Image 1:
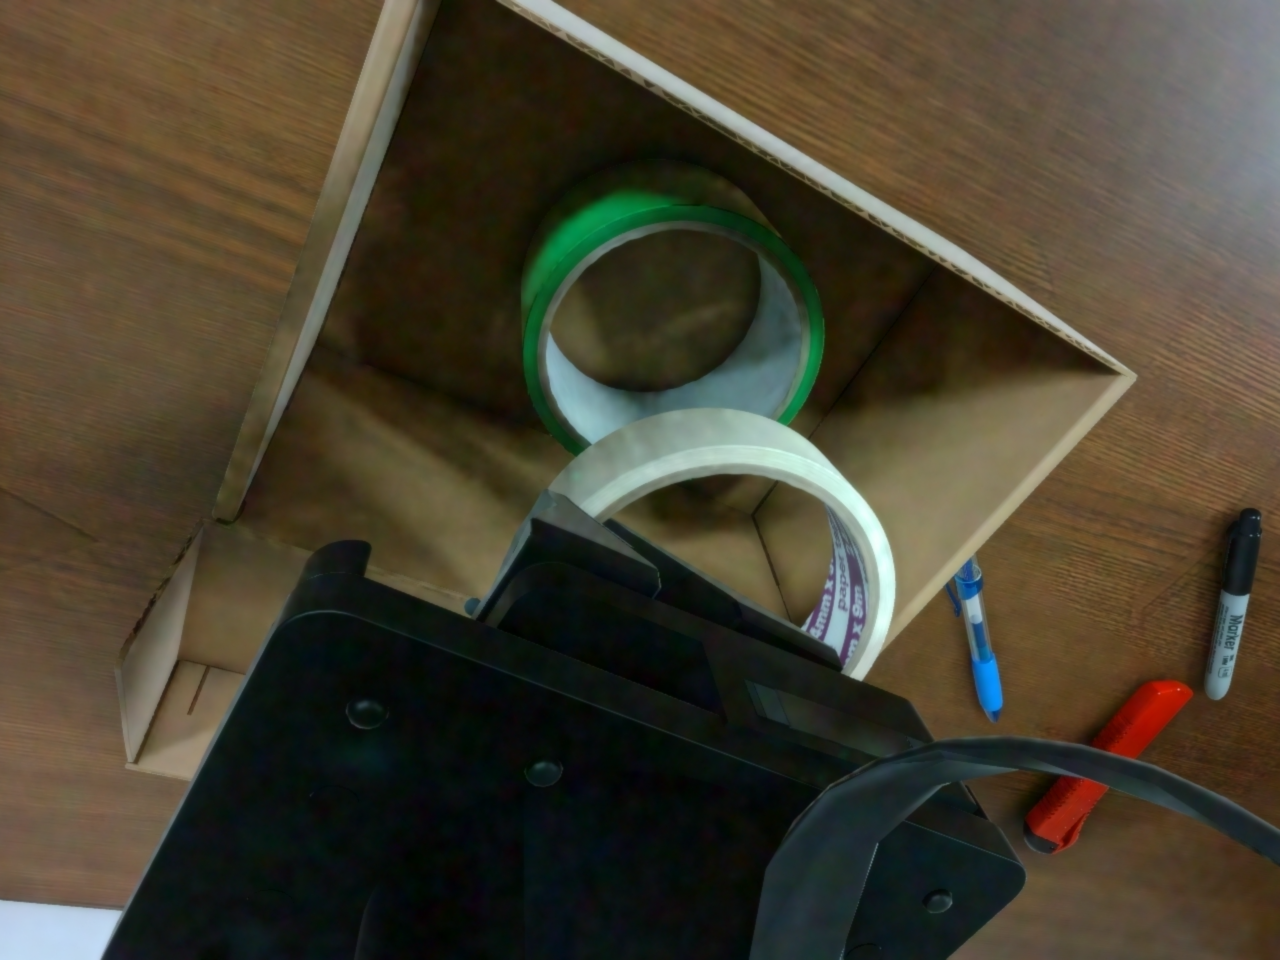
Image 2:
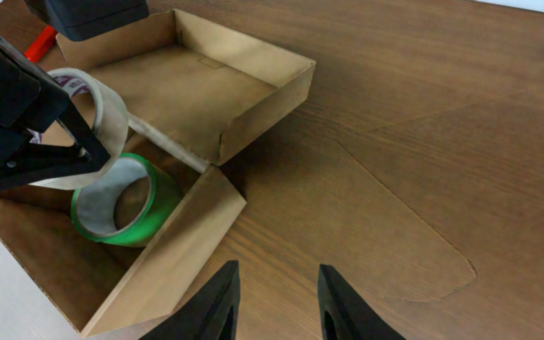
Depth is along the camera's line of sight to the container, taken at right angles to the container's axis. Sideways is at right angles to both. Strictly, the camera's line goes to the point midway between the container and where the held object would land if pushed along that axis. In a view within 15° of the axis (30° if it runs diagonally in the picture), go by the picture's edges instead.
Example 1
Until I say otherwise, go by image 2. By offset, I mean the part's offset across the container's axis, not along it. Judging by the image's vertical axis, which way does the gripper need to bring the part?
Down
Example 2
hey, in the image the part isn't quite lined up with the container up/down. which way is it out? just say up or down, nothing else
up
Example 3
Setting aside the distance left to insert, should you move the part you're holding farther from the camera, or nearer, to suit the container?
Nearer
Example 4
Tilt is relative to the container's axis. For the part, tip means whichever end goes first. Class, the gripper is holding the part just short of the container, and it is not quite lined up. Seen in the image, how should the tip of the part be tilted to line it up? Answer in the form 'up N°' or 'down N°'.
down 10°
